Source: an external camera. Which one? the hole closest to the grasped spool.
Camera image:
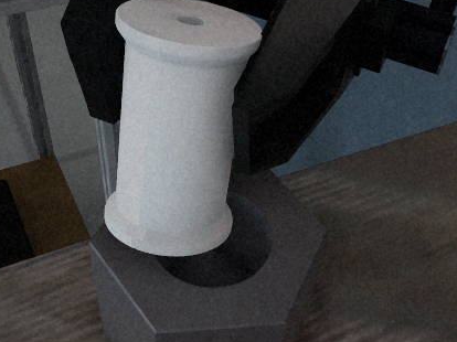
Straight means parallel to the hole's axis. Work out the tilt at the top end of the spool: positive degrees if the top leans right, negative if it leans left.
+5°

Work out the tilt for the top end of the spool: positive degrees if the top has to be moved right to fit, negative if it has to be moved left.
-5°

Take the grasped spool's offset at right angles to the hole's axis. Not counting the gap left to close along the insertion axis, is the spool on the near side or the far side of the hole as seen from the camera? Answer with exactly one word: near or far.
near

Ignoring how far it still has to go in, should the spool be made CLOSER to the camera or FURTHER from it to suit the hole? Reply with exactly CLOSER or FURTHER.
FURTHER

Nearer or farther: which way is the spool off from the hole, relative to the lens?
Nearer

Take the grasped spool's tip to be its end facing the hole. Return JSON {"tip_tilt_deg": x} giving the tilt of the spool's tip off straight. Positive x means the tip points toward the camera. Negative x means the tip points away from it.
{"tip_tilt_deg": 20}

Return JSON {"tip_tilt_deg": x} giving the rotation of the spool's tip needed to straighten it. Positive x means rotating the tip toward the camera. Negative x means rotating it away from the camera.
{"tip_tilt_deg": -20}

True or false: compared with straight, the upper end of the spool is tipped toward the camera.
False

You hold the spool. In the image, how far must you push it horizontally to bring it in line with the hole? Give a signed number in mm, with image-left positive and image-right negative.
-11 mm

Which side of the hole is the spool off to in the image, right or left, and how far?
Left, 11 mm
